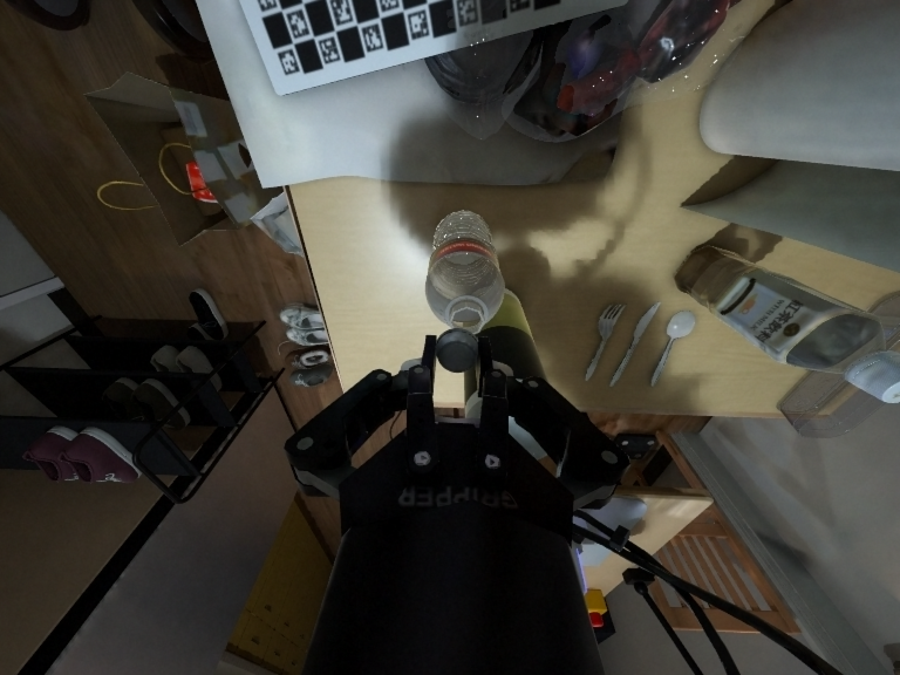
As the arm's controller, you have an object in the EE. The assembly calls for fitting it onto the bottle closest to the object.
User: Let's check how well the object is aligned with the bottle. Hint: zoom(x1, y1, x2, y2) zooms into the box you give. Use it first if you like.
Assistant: zoom(390, 260, 510, 380)
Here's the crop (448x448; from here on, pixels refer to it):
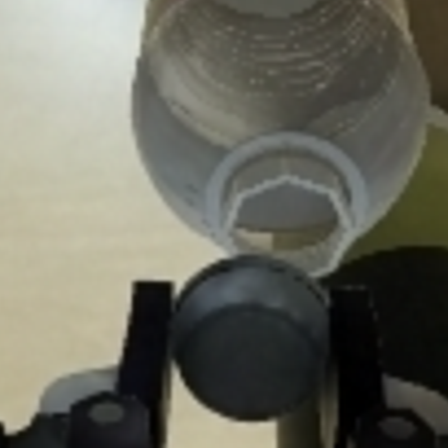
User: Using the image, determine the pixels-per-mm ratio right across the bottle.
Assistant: 5.4
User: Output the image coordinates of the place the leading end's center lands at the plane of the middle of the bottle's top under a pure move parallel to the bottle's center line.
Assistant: (252, 278)
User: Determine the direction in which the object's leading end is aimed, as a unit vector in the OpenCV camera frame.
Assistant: [0.03, -0.51, 0.86]
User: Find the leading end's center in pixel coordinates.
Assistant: (252, 327)
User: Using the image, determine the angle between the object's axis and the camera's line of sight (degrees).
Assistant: 32
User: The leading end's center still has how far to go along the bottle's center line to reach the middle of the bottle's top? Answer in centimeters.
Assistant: 1.5 cm
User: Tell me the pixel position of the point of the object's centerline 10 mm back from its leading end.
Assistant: (251, 359)
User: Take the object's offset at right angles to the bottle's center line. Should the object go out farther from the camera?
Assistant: No
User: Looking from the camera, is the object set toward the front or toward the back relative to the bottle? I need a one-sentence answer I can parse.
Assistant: It is set toward the back.
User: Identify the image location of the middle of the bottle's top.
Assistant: (286, 233)
